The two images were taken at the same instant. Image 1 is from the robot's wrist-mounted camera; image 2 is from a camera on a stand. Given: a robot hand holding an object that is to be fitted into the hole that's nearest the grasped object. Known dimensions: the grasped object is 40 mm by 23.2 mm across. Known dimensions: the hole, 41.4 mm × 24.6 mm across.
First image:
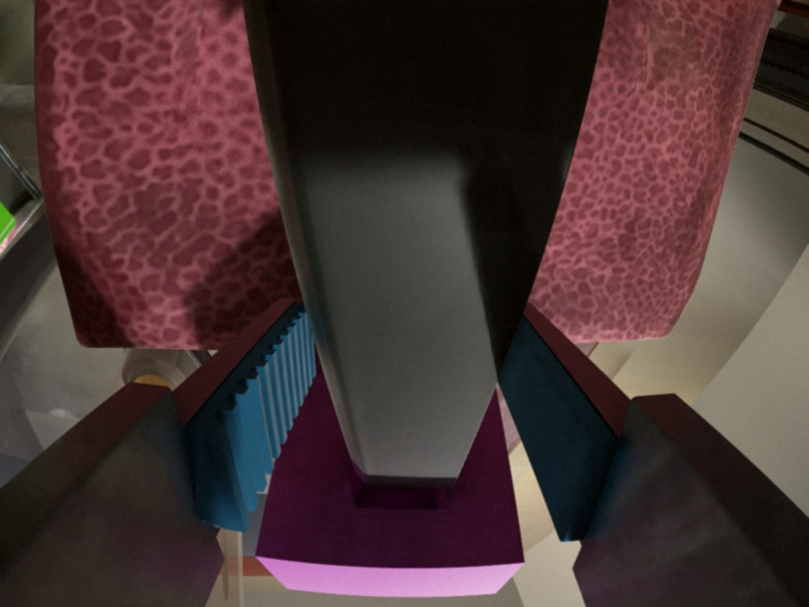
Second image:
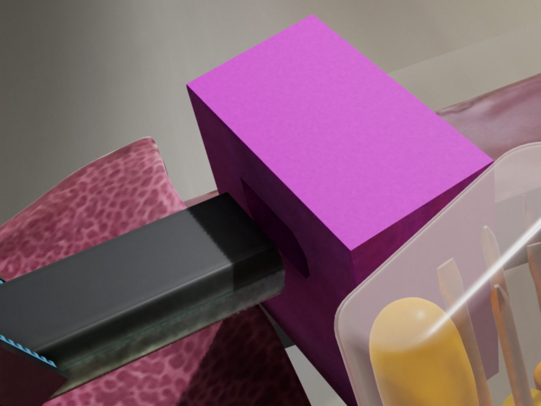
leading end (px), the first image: (403, 461)
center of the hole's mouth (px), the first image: (394, 482)
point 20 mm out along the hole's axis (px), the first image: (394, 458)
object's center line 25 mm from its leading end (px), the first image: (403, 439)
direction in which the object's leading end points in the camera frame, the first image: [-0.01, 0.64, 0.76]
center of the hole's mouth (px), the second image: (275, 230)
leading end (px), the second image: (255, 245)
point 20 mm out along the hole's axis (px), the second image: (229, 258)
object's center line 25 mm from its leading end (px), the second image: (196, 271)
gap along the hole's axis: 8 mm
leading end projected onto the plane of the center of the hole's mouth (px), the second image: (273, 235)
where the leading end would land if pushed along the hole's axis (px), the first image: (403, 470)
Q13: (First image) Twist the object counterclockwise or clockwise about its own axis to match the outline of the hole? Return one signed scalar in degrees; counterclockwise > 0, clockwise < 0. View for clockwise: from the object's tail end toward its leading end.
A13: 1.0
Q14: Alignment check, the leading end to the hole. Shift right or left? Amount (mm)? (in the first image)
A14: left, 4 mm
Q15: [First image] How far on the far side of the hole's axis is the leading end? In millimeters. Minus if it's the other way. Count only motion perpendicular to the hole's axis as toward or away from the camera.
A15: 6
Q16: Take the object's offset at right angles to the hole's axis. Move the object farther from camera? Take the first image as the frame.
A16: No
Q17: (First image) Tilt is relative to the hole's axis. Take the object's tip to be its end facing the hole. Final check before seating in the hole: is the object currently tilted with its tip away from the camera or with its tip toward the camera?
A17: It is tilted with its tip 11.9° away from the camera.
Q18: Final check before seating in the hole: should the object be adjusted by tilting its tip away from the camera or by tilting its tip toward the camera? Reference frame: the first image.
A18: It should be adjusted by tilting its tip 11.9° toward the camera.
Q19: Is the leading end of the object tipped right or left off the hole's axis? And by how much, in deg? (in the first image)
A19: right, 0.3°
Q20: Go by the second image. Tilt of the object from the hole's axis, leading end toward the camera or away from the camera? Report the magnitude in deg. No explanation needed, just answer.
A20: away, 9.4°
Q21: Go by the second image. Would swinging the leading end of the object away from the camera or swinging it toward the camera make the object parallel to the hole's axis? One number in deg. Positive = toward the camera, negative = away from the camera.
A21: 9.4
